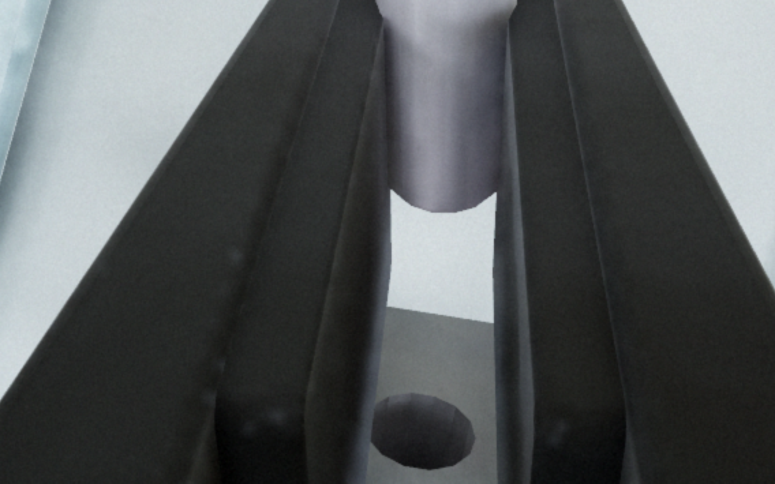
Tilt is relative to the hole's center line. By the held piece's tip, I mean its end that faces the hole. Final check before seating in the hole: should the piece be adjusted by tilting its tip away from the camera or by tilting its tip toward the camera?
It should be adjusted by tilting its tip 10° toward the camera.
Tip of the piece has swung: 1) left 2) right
2
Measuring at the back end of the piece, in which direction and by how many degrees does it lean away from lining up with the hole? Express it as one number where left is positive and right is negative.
+8°
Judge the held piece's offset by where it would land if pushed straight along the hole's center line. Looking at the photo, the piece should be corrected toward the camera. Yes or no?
No
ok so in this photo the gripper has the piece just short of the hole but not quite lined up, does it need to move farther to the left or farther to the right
farther to the right
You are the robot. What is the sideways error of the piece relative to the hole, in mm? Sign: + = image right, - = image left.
-1.9 mm
